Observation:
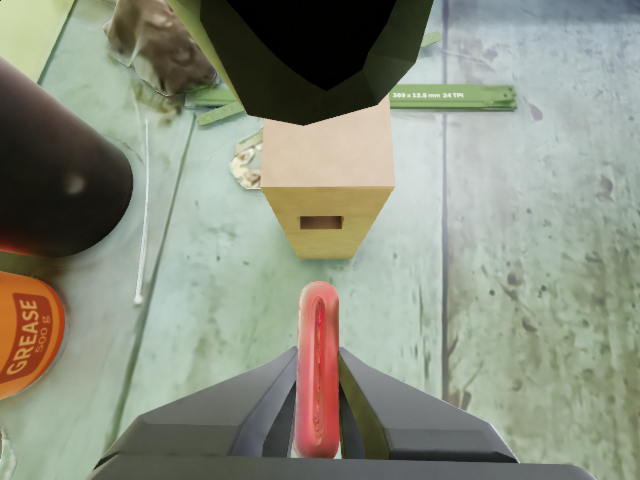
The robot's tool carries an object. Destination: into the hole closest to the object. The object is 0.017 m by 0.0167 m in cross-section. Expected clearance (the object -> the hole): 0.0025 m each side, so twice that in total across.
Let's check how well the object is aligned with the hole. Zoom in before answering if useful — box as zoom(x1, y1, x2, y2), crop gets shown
zoom(200, 160, 460, 420)
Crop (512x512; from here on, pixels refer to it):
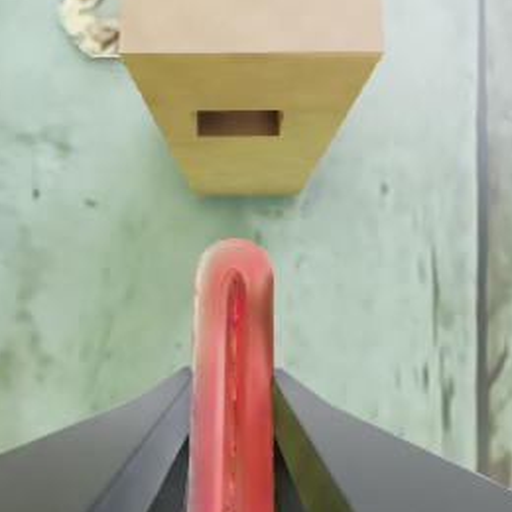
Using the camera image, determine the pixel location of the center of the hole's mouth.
x=237, y=124
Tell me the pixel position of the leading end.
x=236, y=244
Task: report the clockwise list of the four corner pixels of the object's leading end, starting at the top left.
x=211, y=237, x=256, y=237, x=258, y=251, x=219, y=251
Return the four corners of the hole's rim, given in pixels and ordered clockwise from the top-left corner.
x=189, y=110, x=285, y=110, x=278, y=136, x=197, y=136
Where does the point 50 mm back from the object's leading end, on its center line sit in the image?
x=232, y=493
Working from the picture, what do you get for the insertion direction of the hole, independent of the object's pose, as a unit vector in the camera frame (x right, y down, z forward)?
[0.00, -0.97, 0.24]
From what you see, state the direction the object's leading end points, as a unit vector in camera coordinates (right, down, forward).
[0.02, -0.94, 0.35]
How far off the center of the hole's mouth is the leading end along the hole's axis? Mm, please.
29.7 mm
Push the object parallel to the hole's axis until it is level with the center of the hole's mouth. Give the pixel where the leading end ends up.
x=236, y=122
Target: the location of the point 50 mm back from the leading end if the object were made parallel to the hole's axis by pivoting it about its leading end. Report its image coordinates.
x=236, y=485
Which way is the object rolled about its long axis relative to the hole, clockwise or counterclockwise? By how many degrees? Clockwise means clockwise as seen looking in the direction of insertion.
Counterclockwise, 3 degrees
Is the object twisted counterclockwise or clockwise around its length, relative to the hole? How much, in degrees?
Counterclockwise, 3 degrees
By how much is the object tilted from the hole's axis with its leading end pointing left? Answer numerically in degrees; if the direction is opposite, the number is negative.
-1
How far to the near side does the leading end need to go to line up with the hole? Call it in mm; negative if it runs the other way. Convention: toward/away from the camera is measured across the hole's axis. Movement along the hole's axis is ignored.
-1.6
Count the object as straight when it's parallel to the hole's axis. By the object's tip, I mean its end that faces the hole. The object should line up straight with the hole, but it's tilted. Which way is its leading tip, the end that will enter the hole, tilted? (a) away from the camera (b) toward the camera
a
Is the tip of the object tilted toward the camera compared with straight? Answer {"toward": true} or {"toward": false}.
{"toward": false}
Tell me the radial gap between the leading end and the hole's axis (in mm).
1.6 mm
